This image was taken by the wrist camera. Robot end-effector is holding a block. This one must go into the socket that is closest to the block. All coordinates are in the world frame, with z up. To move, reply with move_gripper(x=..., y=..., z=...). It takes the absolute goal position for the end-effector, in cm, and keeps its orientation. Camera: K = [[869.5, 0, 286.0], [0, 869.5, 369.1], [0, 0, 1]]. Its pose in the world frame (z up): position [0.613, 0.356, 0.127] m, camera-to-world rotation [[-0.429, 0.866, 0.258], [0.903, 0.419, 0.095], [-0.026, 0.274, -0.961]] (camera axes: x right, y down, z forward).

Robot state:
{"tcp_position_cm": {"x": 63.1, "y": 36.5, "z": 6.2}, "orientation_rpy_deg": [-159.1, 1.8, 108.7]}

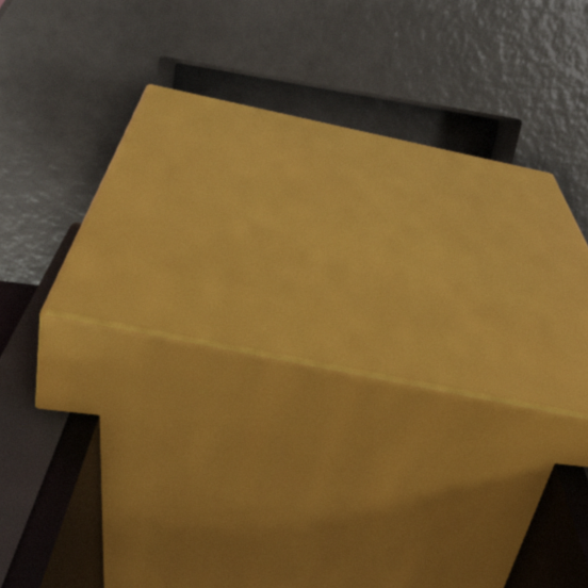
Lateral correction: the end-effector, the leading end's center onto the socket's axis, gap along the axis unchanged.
move_gripper(x=63.1, y=36.5, z=6.2)
